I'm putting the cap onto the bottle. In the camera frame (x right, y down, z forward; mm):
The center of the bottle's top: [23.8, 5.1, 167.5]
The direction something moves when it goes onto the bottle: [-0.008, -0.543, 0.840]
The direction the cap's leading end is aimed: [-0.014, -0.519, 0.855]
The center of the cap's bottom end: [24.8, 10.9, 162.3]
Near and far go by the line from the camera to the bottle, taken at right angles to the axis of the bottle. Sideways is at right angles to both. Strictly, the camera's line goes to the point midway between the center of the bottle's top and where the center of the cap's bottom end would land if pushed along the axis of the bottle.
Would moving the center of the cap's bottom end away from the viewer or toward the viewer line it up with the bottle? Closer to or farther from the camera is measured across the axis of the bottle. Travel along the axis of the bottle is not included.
Toward
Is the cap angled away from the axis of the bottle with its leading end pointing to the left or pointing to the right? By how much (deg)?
Left, 1°
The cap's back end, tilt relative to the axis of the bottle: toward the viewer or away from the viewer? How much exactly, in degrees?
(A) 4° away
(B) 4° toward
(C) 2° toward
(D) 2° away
C
